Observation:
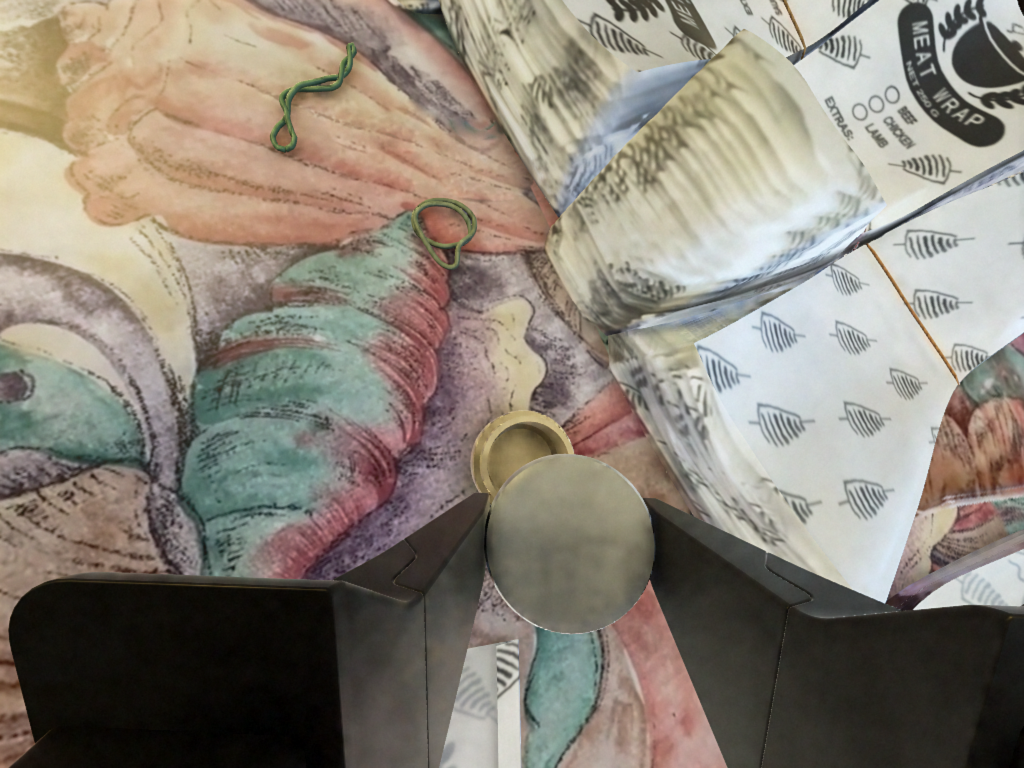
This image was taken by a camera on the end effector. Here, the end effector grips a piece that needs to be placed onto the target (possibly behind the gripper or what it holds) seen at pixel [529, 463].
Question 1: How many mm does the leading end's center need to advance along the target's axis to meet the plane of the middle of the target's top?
Can't tell exactly when looking along the axis: about 31 to 46 mm. A side view would settle it.
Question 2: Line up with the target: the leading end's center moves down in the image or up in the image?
Up
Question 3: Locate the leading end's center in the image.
(565, 534)
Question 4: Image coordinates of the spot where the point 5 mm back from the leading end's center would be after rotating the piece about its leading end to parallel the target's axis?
(572, 539)
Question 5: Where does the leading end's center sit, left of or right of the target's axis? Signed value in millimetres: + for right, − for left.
0
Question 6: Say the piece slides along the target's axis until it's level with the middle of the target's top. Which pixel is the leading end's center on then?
(530, 510)
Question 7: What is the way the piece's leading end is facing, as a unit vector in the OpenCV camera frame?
[0.02, 0.17, 0.99]
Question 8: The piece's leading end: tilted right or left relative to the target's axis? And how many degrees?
Right, 11°
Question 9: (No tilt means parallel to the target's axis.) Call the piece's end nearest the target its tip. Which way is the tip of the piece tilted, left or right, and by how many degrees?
Right, 11 degrees
